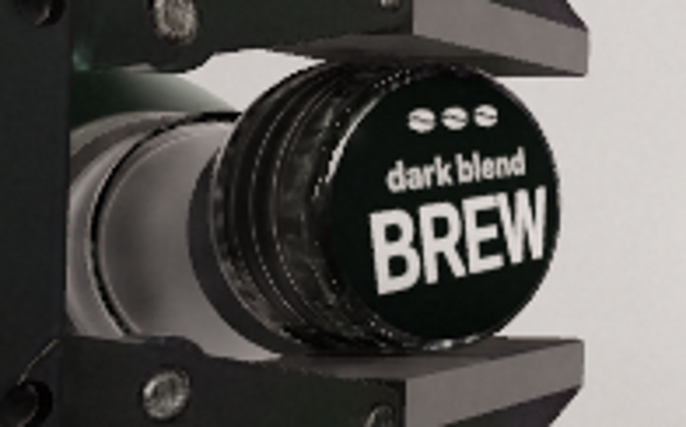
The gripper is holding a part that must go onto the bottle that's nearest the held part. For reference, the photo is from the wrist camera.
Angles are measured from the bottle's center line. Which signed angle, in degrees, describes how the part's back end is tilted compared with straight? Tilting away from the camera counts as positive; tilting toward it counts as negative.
-2.1°

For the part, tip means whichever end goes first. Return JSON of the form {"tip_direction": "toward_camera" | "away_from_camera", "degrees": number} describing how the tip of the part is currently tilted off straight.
{"tip_direction": "away_from_camera", "degrees": 2.1}

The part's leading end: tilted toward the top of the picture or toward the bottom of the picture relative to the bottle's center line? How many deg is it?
up, 7.6°

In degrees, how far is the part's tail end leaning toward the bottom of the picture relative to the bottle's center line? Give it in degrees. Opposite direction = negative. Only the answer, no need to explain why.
+7.6

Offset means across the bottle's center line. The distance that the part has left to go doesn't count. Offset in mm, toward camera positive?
2 mm

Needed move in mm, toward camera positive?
-2 mm
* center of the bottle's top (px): x=319, y=236
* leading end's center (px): x=353, y=206

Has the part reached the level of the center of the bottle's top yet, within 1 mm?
no
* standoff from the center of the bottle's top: 9 mm
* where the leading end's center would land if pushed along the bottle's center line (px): x=302, y=215
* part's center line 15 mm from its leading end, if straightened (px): x=442, y=190
